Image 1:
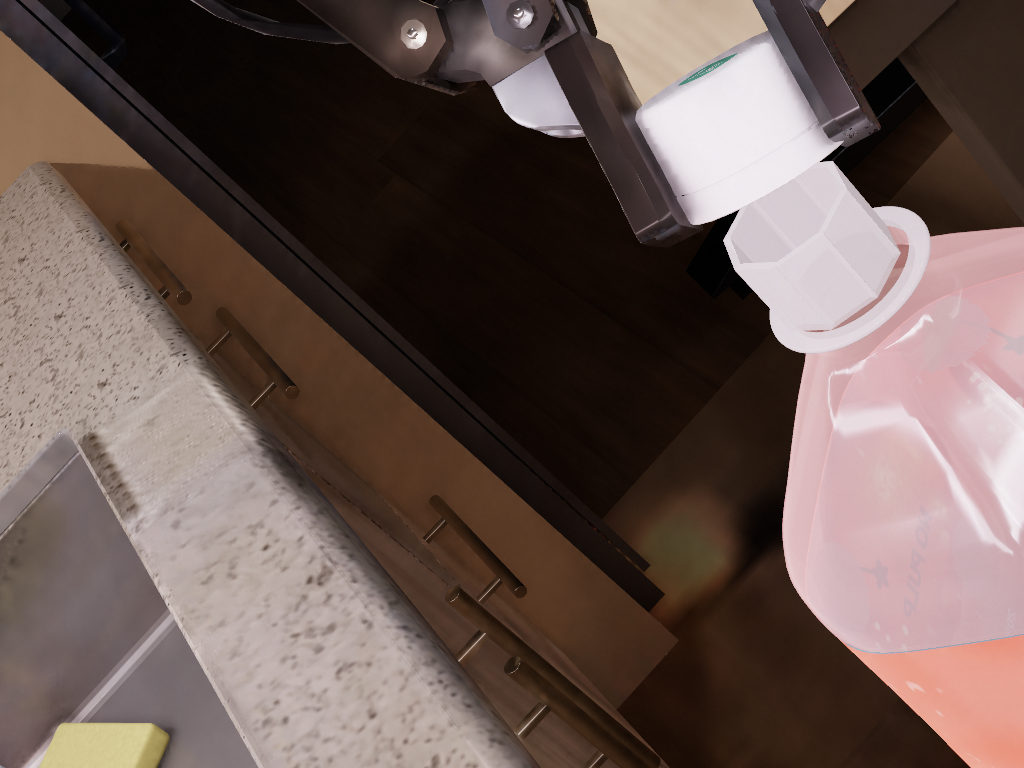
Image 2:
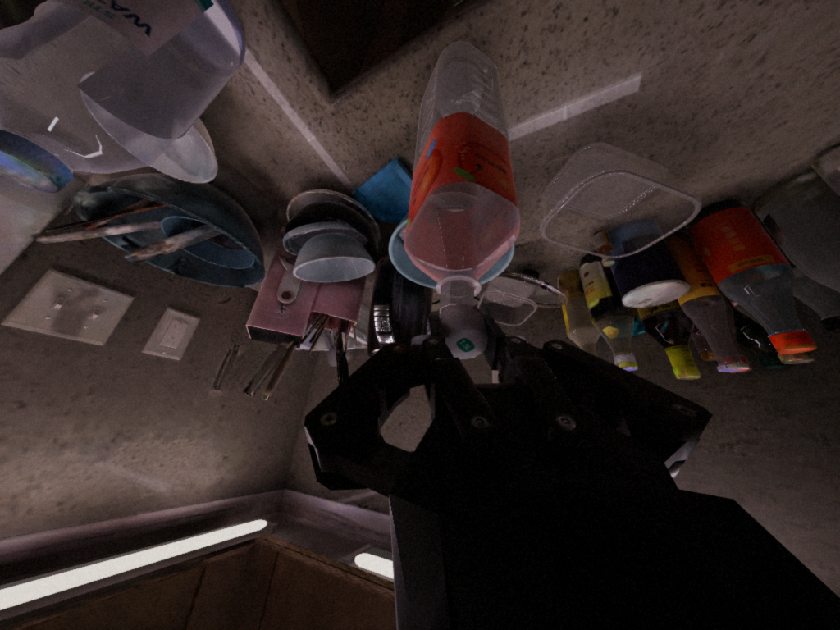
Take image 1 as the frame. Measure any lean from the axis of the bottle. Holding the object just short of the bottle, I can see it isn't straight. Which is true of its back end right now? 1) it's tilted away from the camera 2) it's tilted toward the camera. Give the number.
1
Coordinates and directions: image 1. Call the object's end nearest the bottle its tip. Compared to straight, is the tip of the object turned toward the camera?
Yes
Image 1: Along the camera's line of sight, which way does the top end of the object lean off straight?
Away from the camera
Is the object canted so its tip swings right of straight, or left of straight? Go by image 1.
Left
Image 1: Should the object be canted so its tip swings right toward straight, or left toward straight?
Right
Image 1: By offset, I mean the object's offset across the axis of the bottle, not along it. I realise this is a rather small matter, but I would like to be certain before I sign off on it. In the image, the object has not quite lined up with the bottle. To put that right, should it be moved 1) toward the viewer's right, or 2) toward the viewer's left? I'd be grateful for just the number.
2
